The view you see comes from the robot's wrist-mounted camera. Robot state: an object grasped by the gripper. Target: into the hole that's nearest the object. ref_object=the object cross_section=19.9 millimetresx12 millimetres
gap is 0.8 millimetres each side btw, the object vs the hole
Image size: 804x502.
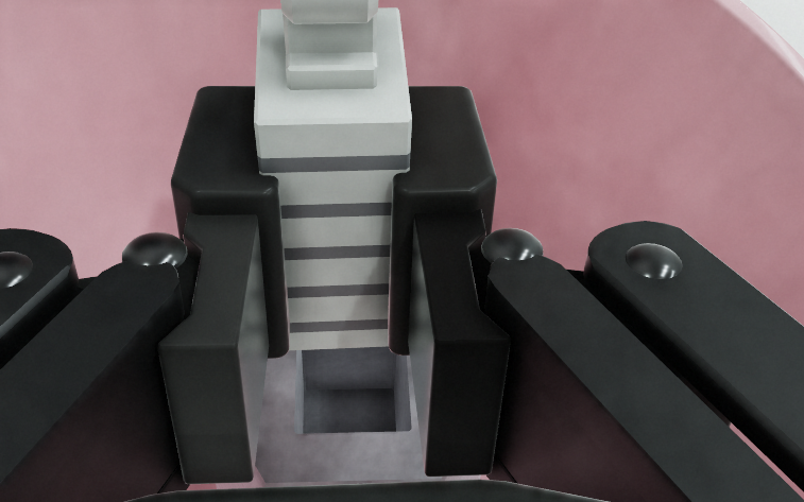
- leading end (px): (336, 269)
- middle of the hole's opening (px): (351, 356)
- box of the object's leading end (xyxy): [278, 196, 400, 352]
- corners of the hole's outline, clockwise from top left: (298, 289), (401, 288), (411, 431), (294, 433)
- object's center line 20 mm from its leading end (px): (333, 131)
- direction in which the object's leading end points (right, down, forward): [-0.05, 0.61, 0.79]
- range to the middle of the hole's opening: 11.0 cm
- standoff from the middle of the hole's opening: 19.0 mm
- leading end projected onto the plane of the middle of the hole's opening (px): (337, 371)
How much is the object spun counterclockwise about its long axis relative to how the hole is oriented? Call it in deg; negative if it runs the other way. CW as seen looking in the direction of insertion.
+1
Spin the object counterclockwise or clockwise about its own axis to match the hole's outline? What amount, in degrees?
1 degree clockwise
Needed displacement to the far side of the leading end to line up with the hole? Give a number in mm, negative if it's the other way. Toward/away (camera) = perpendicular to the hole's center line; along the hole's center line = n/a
+2.3
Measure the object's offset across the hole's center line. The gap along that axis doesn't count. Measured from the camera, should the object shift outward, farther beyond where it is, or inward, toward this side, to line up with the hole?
Outward
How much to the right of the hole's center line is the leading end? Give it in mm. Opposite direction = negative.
-1.7
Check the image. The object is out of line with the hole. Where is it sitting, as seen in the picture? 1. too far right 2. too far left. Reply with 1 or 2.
2
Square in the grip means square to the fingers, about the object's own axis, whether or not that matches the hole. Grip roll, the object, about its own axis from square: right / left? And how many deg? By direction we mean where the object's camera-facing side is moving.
1 degree right
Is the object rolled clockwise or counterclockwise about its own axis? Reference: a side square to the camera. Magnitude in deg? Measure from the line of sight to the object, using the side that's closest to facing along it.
1 degree counterclockwise
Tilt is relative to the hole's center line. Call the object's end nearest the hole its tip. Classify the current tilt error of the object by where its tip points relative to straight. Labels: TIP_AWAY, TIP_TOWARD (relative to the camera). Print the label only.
TIP_AWAY
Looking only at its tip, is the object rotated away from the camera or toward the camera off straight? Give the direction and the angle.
Away from the camera, 4°
